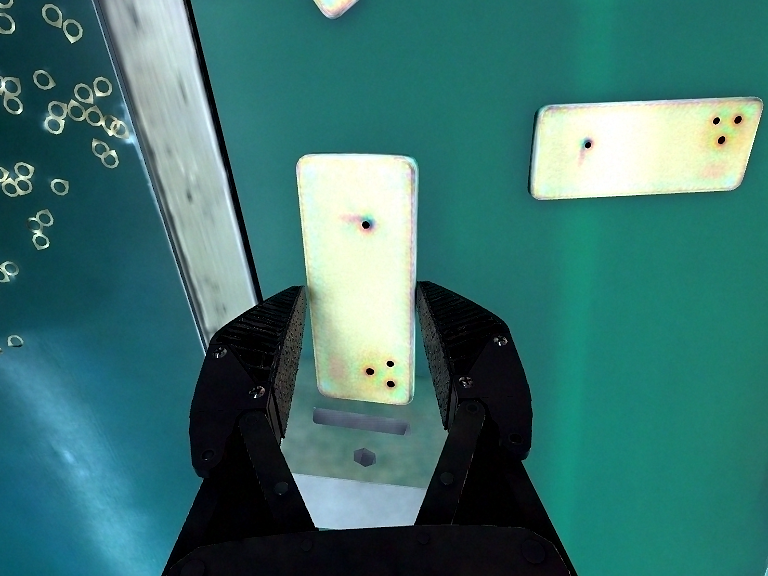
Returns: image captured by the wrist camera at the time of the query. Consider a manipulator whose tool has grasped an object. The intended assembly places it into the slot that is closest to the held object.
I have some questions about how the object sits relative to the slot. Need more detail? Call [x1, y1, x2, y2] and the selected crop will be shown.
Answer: [150, 50, 580, 480]
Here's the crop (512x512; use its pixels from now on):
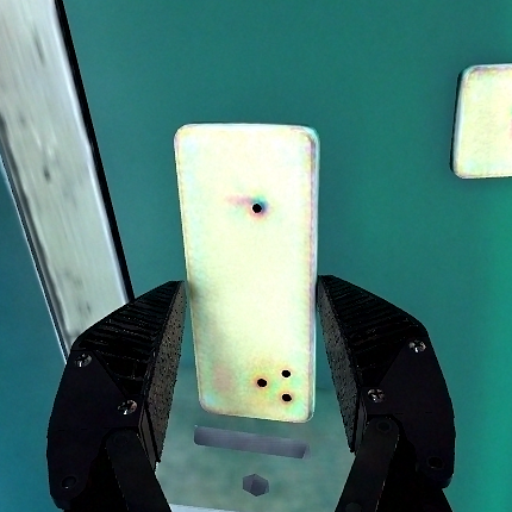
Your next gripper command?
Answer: Swing the object's back end 14° to the right and 5° further from the camera, pivoting on its leading end. Twist it 15° anticlockwise, as seen from its back end. Move the object 7.5 mm further from the camera. Then slide it straight in.
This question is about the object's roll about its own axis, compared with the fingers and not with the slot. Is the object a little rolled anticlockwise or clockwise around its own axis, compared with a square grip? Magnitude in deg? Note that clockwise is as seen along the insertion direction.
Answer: 14° clockwise
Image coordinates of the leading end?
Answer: (257, 413)
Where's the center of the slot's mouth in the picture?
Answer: (253, 442)
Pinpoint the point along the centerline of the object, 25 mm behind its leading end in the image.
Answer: (255, 365)
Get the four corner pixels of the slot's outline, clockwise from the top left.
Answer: (195, 425), (308, 441), (311, 460), (193, 444)
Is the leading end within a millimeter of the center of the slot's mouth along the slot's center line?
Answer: No
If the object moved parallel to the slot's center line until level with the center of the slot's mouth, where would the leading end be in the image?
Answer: (246, 452)
